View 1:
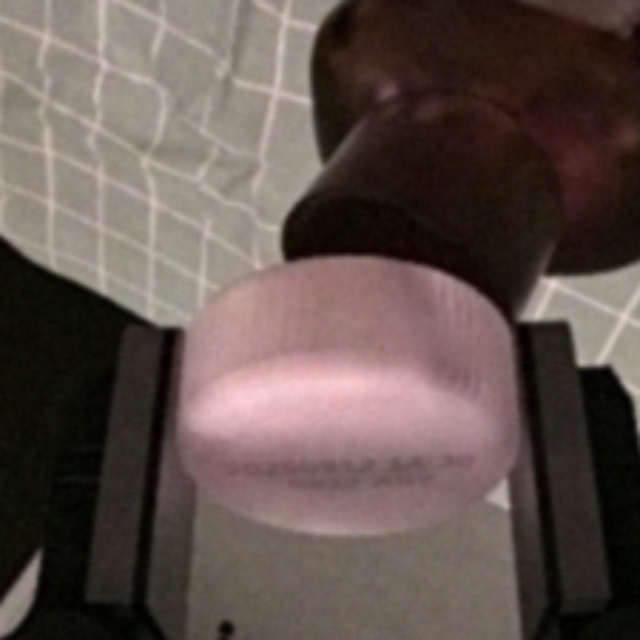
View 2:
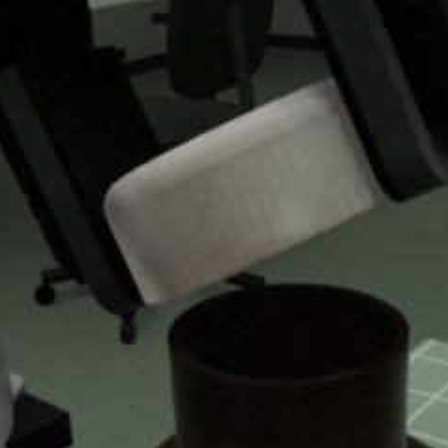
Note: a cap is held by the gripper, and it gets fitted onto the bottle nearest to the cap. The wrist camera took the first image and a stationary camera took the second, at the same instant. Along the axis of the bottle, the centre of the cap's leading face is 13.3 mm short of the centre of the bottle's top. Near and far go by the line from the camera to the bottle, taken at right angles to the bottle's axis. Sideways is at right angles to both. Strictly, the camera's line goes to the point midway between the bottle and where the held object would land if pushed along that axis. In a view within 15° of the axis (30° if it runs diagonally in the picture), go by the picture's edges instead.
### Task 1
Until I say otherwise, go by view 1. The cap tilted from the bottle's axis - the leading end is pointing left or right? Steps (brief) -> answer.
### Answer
Leading end at [348, 358]
10 mm back along its center line: [348, 426]
If it were straight, that would be at [310, 416]
The difference has a component of 36.8 px right
At about 8.26 px/mm, that's 36.8 / 8.26 = 4.5 mm
Its tail end leans asin(4.5 / 10) = 27° that way, so its leading end points left
Final answer: left
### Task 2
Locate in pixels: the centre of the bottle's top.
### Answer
[392, 288]
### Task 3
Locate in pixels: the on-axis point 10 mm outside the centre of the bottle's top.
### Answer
[359, 340]
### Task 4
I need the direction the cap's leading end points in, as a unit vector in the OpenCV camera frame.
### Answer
[-0.02, -0.75, 0.66]
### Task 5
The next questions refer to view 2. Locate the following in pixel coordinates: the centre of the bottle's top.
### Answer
[288, 328]
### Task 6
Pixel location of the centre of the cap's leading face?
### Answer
[283, 240]
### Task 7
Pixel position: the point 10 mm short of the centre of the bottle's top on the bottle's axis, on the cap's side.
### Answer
[286, 262]
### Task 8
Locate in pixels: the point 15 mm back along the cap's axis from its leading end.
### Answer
[237, 139]
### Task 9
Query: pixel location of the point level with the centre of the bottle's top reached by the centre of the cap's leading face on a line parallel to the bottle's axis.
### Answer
[286, 329]
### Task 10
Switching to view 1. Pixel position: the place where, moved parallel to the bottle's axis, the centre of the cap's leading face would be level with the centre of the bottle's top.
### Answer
[393, 287]
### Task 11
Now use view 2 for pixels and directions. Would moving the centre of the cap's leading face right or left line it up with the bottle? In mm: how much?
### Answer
right, 0.3 mm
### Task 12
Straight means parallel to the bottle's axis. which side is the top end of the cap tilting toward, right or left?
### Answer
left
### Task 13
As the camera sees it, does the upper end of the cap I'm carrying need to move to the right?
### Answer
Yes
